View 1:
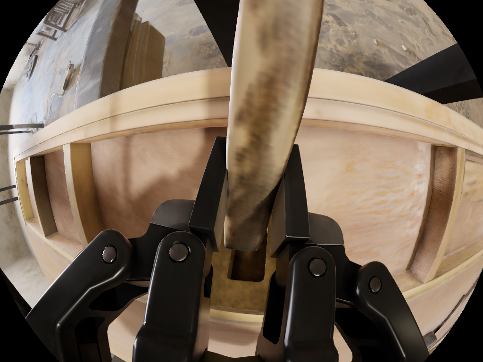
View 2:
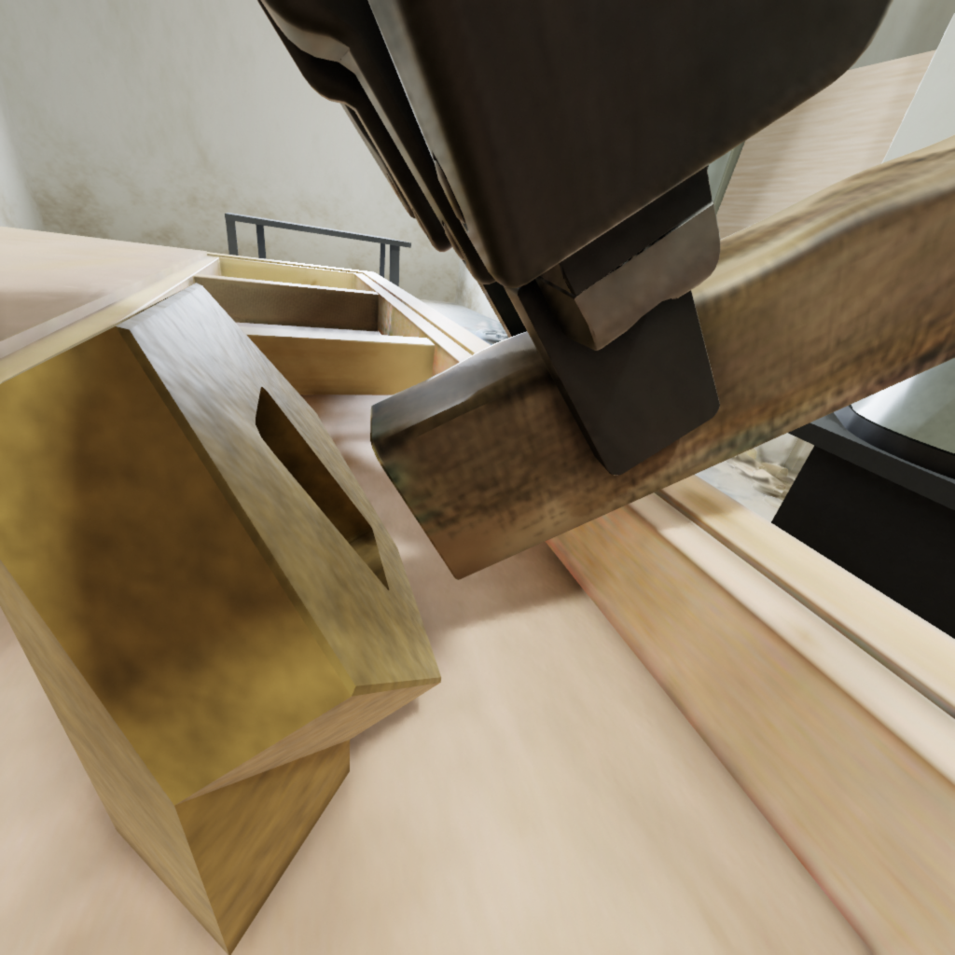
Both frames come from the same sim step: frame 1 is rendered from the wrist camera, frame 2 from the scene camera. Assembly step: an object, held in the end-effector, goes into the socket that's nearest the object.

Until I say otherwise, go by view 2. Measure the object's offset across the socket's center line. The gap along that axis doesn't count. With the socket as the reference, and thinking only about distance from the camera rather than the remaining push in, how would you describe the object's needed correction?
Closer to the camera
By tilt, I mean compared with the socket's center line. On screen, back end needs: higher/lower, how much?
Higher, 5°
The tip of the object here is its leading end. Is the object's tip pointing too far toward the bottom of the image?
No
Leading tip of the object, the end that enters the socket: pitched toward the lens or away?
Away
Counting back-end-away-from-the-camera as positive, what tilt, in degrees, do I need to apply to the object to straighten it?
8 degrees
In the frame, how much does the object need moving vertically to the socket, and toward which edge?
9 mm, toward the top edge
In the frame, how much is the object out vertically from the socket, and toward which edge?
9 mm, toward the bottom edge
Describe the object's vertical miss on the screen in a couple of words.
Too far down
